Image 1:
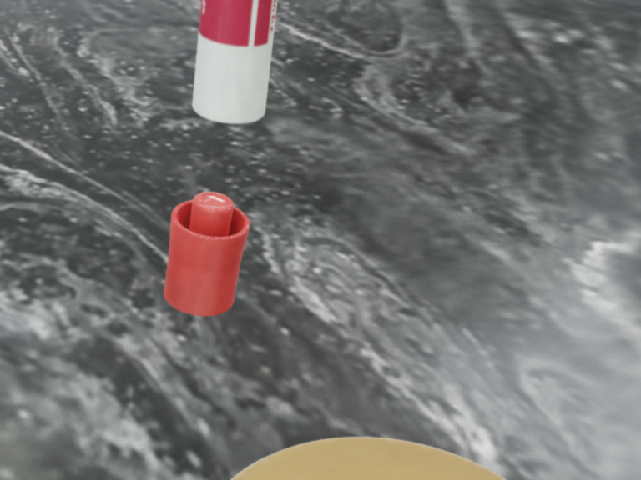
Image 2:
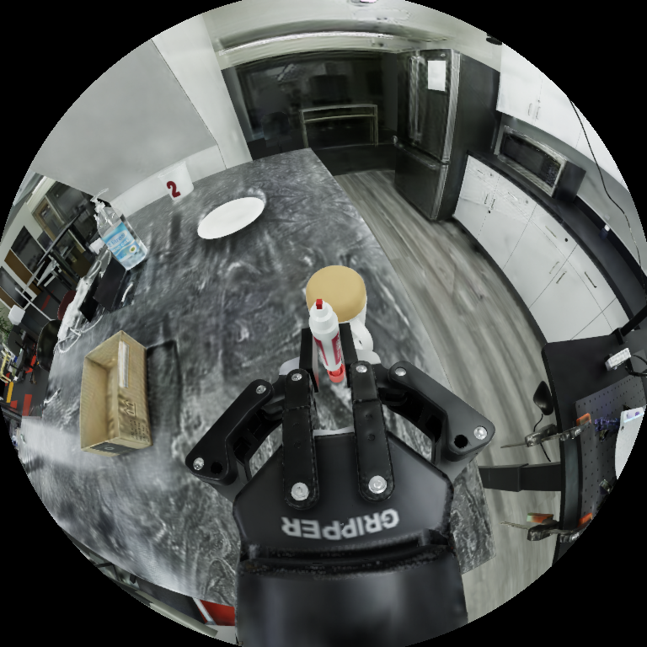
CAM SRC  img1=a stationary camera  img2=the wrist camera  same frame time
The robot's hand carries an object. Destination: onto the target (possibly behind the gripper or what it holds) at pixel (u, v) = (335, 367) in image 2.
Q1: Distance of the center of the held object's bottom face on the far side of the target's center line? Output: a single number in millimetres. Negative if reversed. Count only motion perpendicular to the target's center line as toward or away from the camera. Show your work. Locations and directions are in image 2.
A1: Image 2: lower end at (332, 362), target at (335, 367)
Image 1: lower end at (228, 111), target at (213, 200)
Let g be the gap along the axis, d the offset away from image 2's camera, and s the offset to the right in image 2
s ≈ -2.0 mm
In image 2 it looks 5.0 mm out along the axis: 0.35 g + 0.94 d + 0.01 s = 5.0
In image 1 it looks 21.1 mm out along the axis: 0.87 g - 0.42 d - 0.26 s = 21.1
Solving: g = 22.2 mm, d = -2.9 mm
Answer: -2.9

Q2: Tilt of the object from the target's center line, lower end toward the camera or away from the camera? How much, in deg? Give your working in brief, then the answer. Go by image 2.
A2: If it were straight, the object would be seen about 22° from end-on
It's seen about 16° from end-on
Its back end leans 22 - 16 = 6° toward the camera, so its lower end points away from the camera
Answer: away, 6°

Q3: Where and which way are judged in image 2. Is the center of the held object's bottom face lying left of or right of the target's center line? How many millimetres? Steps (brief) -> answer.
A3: Lower end at (332, 362), target at (335, 367)
Gap along the axis ≈ 22.1 mm
Pushed straight on, it lands at (333, 370)
Its miss has a component of 2.0 px left
Scale that way ≈ 0.96 px/mm
Offset = 2.0 / 0.96 = 2.1 mm
Answer: left, 2.1 mm
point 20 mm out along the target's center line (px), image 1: (225, 126)
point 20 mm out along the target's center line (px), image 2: (334, 360)
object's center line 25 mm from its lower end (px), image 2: (330, 355)
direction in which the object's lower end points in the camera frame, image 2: [0.09, 0.42, 0.90]
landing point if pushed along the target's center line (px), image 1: (215, 193)

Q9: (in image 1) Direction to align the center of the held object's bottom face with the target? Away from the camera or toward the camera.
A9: toward
